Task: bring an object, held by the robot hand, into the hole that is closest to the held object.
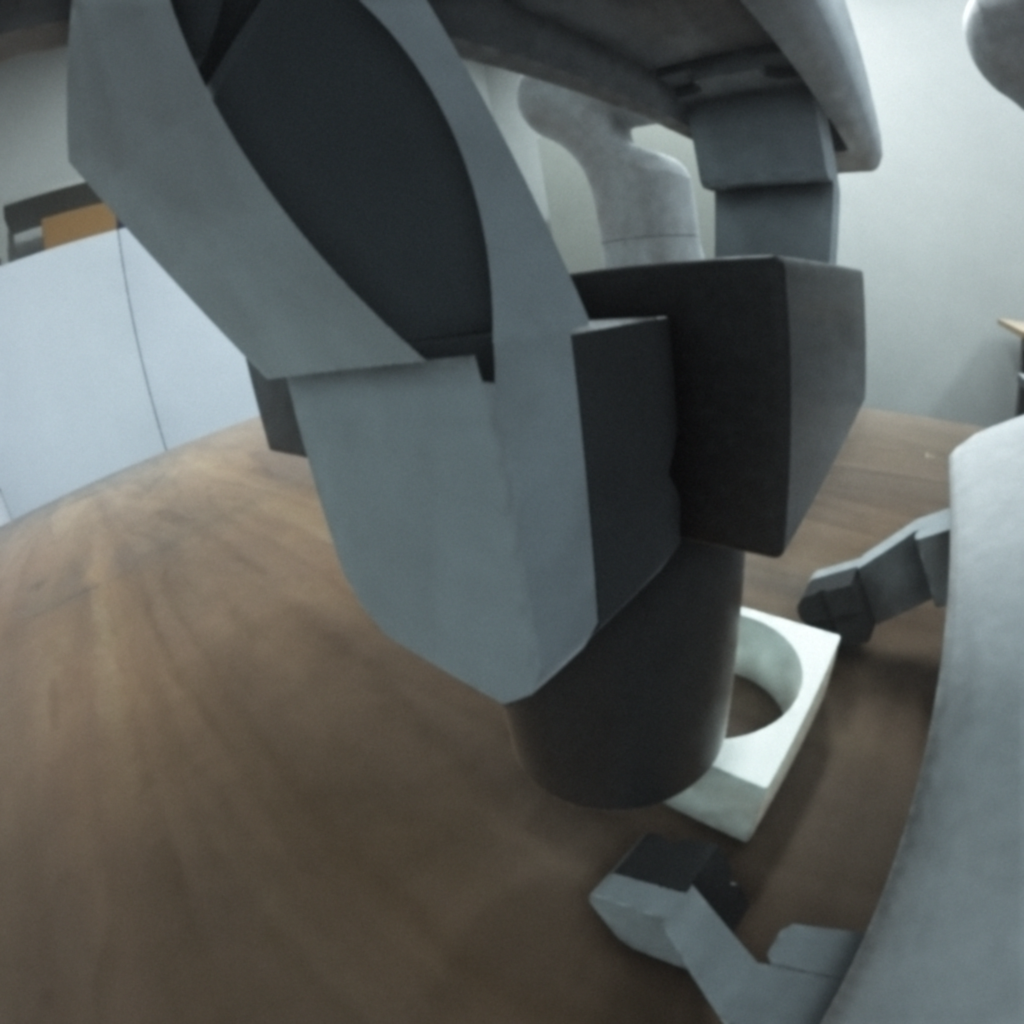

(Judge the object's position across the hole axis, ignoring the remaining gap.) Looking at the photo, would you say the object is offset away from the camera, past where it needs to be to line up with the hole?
No
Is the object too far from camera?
No
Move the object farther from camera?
Yes
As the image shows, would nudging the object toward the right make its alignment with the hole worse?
No
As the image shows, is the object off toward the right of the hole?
No
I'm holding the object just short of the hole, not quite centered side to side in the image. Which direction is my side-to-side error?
Leftward.
